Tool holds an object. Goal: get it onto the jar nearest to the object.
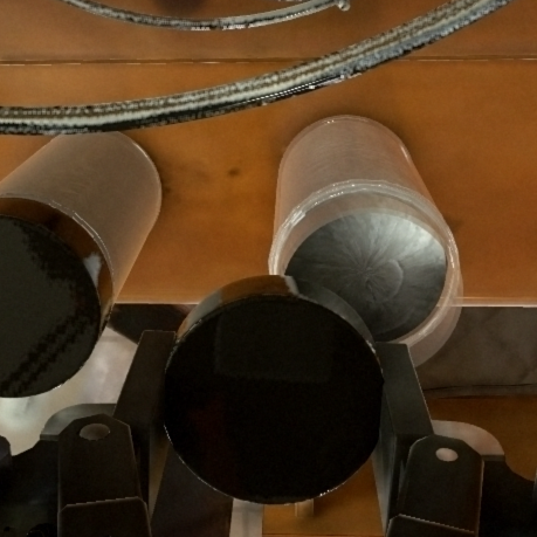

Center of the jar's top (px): [369, 296]
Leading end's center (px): [273, 375]
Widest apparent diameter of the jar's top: 188 px
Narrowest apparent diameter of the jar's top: 171 px
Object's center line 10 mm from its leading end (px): [272, 398]
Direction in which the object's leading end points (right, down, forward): [0.04, -0.19, 0.98]
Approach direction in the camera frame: [0.05, -0.27, 0.96]
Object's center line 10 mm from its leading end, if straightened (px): [272, 402]
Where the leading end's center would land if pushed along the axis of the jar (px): [274, 352]
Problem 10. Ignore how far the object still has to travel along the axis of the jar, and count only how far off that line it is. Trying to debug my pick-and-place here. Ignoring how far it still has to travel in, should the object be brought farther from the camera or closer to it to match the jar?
Closer
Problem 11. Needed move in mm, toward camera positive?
12 mm
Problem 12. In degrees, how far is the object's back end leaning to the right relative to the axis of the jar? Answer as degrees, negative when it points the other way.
+1
